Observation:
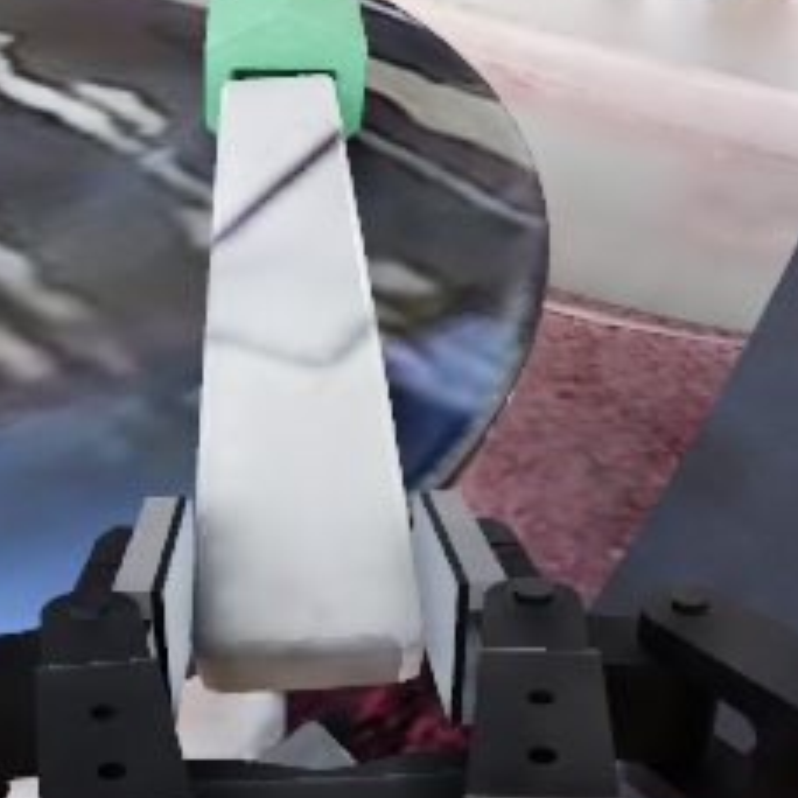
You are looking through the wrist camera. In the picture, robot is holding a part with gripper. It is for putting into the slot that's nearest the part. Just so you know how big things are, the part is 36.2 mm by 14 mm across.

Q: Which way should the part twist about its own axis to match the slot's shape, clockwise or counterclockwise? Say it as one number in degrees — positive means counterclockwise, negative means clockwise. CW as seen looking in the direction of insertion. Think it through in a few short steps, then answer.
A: Across its leading end, its midline runs from [226, 98] to [330, 91]
Matched to the slot, that would run from [226, 93] to [330, 95]
So it's rolled about 6° counterclockwise
So: -6

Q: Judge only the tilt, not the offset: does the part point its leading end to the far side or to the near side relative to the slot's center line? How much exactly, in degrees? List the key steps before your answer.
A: Leading end at [278, 94]
50 mm back along its center line: [282, 166]
If it were straight, that would be at [282, 182]
The difference has a component of 15.3 px to the near side
At about 2.87 px/mm, that's 15.3 / 2.87 = 5.3 mm
Its rear end leans asin(5.3 / 50) = 6° that way, so its leading end points to the far side
So: far side, 6 degrees
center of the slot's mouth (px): [285, 88]
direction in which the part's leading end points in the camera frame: [-0.04, -0.58, 0.82]
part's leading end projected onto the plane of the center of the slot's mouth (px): [278, 89]
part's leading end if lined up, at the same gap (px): [285, 94]
